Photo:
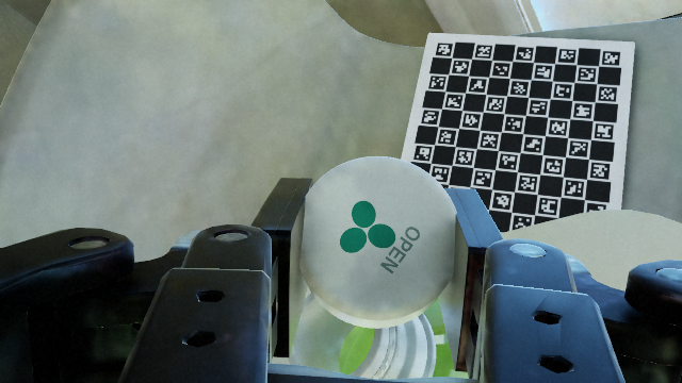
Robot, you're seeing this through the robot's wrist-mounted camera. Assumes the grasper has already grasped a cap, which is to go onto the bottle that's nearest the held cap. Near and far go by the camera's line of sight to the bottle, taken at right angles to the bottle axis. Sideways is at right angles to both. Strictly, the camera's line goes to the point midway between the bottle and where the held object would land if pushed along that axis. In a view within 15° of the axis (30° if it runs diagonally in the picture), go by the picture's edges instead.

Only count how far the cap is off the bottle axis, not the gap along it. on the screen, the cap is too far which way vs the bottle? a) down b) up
b

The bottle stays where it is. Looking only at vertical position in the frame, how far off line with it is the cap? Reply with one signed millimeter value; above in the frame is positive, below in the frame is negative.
+19 mm

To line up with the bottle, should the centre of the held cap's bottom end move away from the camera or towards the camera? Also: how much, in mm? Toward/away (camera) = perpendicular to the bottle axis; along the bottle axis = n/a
Away, 9 mm

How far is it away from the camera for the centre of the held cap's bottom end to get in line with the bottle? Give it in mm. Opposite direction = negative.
9

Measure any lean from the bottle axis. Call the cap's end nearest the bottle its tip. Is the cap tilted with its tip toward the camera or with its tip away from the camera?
It's tilted 29° with its tip away from the camera.

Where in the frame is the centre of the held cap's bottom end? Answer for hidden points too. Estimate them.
(375, 252)

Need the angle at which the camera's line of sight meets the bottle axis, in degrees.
34°

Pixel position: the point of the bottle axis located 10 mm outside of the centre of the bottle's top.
(309, 321)

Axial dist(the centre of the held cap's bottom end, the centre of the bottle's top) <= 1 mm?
No

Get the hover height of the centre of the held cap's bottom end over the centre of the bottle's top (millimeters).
17 mm

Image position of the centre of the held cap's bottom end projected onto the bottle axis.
(292, 312)

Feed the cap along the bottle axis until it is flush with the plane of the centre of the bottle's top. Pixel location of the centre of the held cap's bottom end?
(409, 279)

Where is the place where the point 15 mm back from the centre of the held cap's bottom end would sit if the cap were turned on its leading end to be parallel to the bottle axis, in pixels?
(339, 223)
